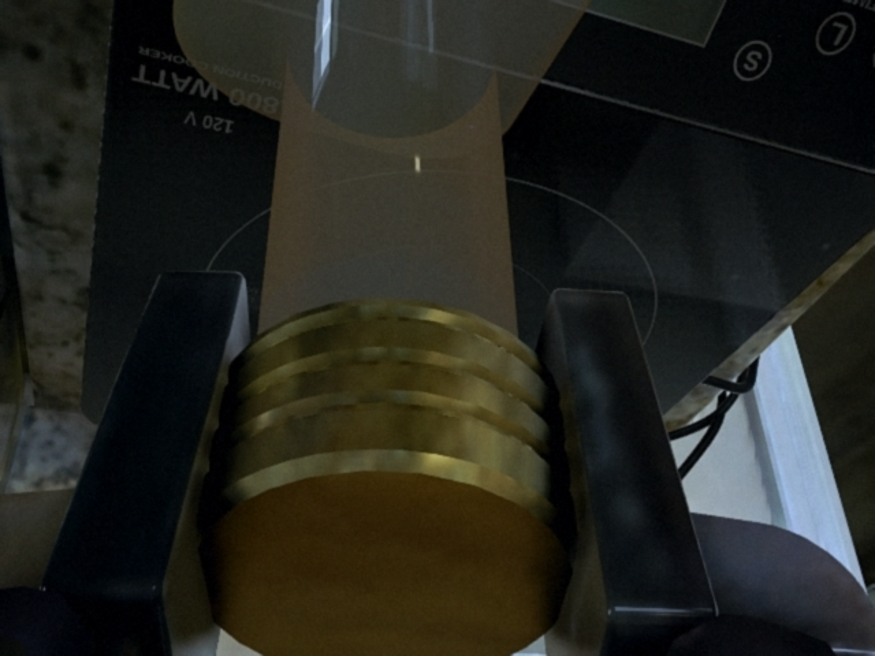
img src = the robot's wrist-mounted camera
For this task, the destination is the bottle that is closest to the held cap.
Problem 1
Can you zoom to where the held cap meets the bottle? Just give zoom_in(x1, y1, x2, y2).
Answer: zoom_in(110, 136, 630, 656)
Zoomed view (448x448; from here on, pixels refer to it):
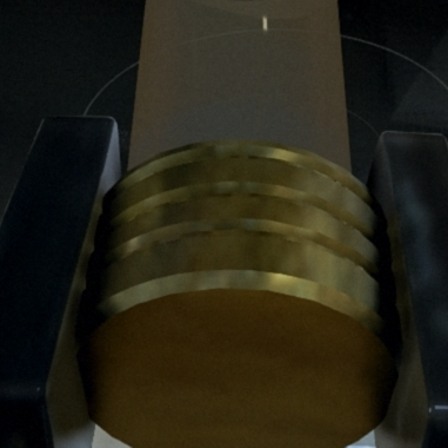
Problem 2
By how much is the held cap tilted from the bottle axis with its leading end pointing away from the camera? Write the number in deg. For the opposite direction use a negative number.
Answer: 13
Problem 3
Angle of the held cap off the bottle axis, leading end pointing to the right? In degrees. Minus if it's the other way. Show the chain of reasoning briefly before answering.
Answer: Leading end at [241, 250]
10 mm back along its center line: [238, 329]
If it were straight, that would be at [240, 341]
The difference has a component of 2.6 px to the left
At about 10.41 px/mm, that's 2.6 / 10.41 = 0.2 mm
Its back end leans asin(0.2 / 10) = 1° that way, so its leading end points to the right
Answer: 1
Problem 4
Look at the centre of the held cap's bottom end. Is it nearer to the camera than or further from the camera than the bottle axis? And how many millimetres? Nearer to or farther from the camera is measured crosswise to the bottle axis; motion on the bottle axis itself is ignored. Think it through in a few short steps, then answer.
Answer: Leading end at [241, 250], bottle at [239, 201]
Gap along the axis ≈ 6.3 mm
Pushed straight on, it lands at [242, 199]
Its miss has a component of 2.4 px nearer to the camera
Scale that way ≈ 4.9 px/mm
Offset = 2.4 / 4.9 = 0.5 mm
Answer: 0.5 mm nearer
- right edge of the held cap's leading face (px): [389, 254]
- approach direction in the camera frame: [-0.02, -0.82, 0.57]
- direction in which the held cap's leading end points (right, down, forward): [0.00, -0.68, 0.74]
